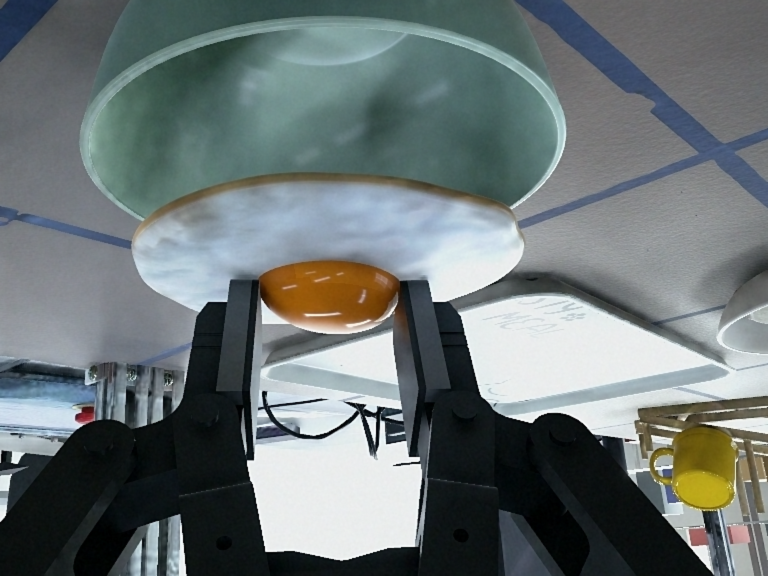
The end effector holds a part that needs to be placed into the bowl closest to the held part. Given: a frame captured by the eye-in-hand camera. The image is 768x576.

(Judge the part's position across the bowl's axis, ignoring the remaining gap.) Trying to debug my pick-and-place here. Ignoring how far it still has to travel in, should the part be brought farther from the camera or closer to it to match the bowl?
Farther
